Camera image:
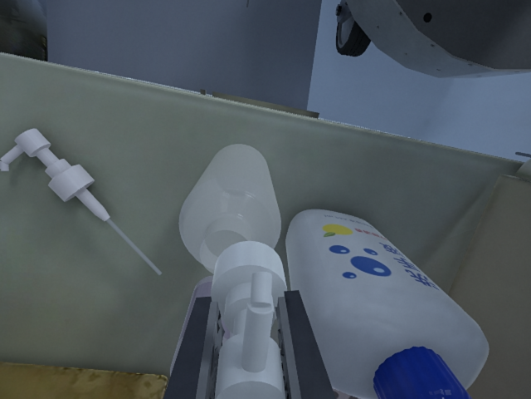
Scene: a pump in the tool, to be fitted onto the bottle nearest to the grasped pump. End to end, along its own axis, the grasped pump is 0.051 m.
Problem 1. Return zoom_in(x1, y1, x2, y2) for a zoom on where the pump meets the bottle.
zoom_in(160, 109, 450, 399)
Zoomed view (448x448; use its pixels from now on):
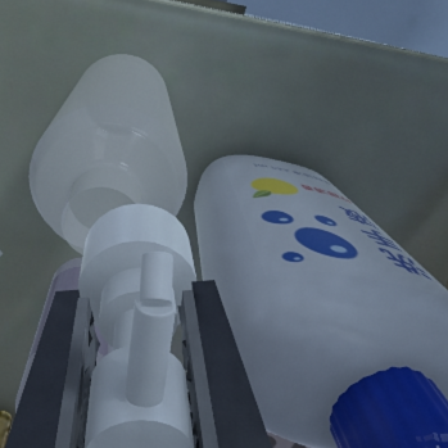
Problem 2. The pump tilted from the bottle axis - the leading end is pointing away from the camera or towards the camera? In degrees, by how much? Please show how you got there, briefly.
If it were straight, the pump would be seen about 31° from end-on
It's seen about 32° from end-on
Its tail end leans 32 - 31 = 1° away from the camera, so its leading end points towards the camera
=> 1 degree towards
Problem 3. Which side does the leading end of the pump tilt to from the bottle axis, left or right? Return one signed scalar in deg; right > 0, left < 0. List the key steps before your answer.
Leading end at (137, 249)
30 mm back along its center line: (139, 341)
If it were straight, that would be at (136, 338)
The difference has a component of 3.6 px right
At about 5.62 px/mm, that's 3.6 / 5.62 = 0.6 mm
Its tail end leans asin(0.6 / 30) = 1° that way, so its leading end points left
=> -1
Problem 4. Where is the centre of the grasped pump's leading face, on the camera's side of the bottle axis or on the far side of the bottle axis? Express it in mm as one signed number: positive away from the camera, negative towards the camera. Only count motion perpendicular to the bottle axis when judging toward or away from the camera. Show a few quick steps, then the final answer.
Leading end at (137, 249), bottle at (105, 199)
Gap along the axis ≈ 14.7 mm
Pushed straight on, it lands at (137, 220)
Its miss has a component of 18.2 px away from the camera
Scale that way ≈ 3.41 px/mm
Offset = 18.2 / 3.41 = 5.3 mm
=> 5.3
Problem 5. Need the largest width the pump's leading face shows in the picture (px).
105
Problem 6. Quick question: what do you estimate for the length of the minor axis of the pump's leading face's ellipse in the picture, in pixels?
90
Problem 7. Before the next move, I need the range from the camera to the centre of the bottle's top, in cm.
12.5 cm
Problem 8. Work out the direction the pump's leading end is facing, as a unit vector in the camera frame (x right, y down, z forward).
[-0.06, -0.33, 0.94]
